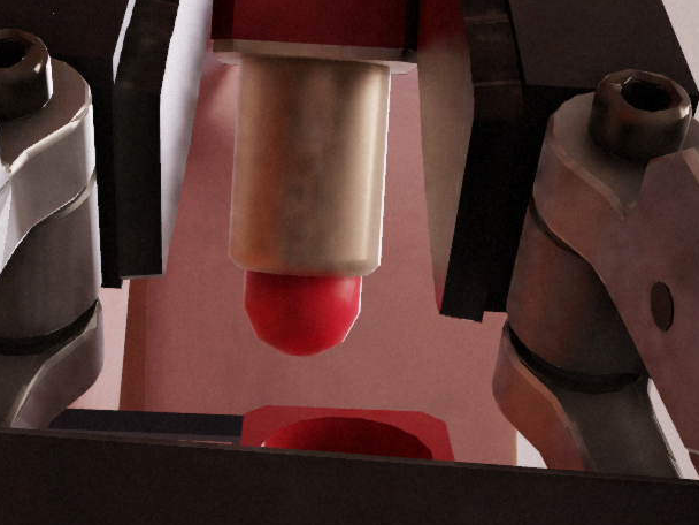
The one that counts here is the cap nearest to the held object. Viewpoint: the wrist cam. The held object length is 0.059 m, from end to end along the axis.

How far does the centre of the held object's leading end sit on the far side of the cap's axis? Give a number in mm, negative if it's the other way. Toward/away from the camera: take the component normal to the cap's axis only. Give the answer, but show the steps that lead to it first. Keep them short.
Leading end at (298, 352), cap at (347, 455)
Gap along the axis ≈ 6.4 mm
Pushed straight in, it lands at (296, 411)
Its miss has a component of 41.3 px away from the camera
Scale that way ≈ 4.62 px/mm
Offset = 41.3 / 4.62 = 8.9 mm
So: 8.9

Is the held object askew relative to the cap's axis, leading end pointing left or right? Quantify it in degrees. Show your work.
Leading end at (298, 352)
30 mm back along its center line: (315, 59)
If it were straight, that would be at (310, 62)
The difference has a component of 3.0 px right
At about 10.02 px/mm, that's 3.0 / 10.02 = 0.3 mm
Its rear end leans asin(0.3 / 30) = 1° that way, so its leading end points left
So: left, 1 degree

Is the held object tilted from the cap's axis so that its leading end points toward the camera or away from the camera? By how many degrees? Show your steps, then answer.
If it were straight, the held object would be seen about 67° from end-on
It's seen about 81° from end-on
Its rear end leans 81 - 67 = 14° away from the camera, so its leading end points toward the camera
So: toward, 14 degrees

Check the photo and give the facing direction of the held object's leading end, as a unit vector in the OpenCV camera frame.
[-0.06, 1.00, -0.03]

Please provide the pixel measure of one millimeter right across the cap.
10.5

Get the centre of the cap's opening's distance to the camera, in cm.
12.3 cm

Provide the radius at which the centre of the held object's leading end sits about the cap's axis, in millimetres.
10.4 mm
